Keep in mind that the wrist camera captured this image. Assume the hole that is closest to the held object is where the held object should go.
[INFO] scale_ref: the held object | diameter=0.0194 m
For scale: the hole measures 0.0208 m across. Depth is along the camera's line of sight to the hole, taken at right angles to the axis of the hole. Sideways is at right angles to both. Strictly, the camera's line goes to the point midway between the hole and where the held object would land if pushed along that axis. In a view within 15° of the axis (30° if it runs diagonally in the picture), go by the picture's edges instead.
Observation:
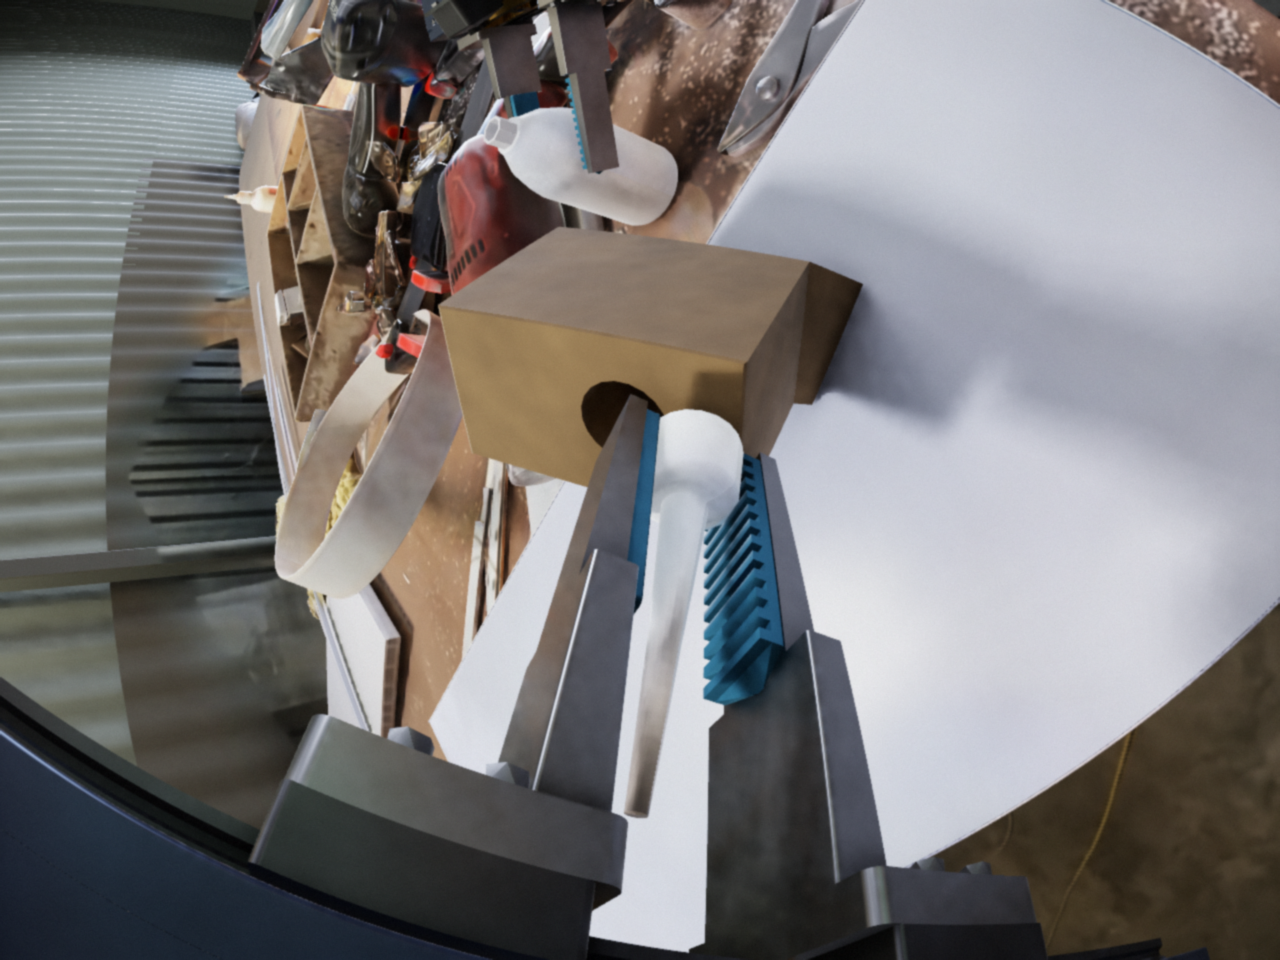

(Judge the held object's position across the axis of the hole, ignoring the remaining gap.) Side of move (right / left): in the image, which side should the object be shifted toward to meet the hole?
Left
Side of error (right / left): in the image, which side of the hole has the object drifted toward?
Right
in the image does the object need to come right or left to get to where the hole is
left
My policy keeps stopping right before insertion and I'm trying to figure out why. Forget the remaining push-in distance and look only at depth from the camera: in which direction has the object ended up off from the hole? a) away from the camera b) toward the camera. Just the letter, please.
b
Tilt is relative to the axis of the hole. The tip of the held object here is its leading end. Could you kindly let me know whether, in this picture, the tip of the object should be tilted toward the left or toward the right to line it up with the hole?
The tip should be tilted toward the right.
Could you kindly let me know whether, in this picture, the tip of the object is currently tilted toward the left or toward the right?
The tip is tilted toward the left.
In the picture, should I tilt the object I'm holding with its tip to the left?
No
